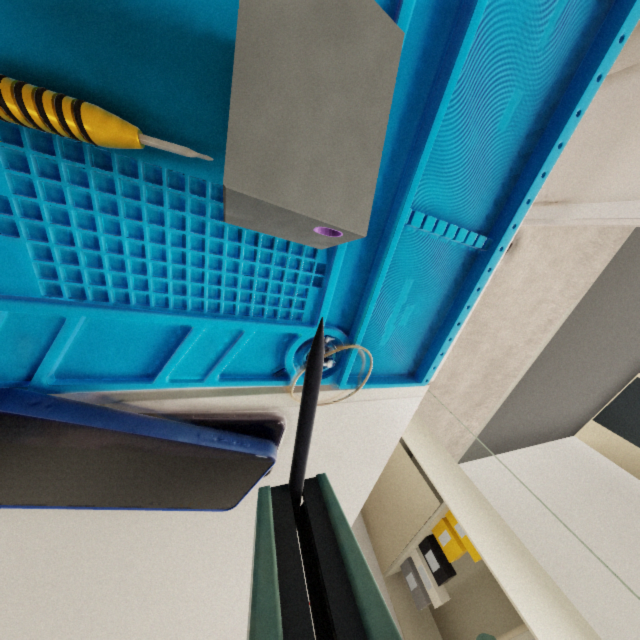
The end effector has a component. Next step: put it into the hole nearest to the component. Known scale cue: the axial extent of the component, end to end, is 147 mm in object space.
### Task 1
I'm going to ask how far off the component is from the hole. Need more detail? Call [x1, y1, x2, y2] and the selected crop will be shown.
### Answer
[190, 180, 420, 410]
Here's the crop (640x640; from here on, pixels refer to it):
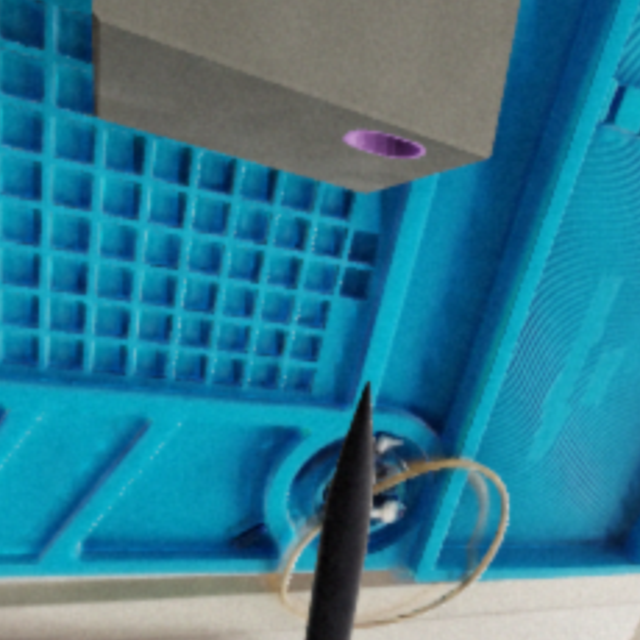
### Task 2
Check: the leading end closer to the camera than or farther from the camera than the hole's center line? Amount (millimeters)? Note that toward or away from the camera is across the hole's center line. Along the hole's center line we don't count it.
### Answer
1.8 mm closer
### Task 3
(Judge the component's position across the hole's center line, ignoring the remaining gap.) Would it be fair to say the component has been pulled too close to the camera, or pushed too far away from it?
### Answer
pulled
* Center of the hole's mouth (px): [384, 145]
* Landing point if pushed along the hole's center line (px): [408, 144]
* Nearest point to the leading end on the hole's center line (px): [347, 376]
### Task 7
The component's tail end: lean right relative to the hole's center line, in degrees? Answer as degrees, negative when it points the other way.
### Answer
1
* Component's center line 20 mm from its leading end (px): [345, 529]
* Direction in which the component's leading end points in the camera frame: [0.15, -0.97, -0.21]
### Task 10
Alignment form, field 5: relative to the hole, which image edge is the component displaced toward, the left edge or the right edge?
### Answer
Right edge
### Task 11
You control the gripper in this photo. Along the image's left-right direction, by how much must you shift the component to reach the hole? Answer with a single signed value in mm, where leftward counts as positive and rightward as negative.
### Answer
+2.8 mm
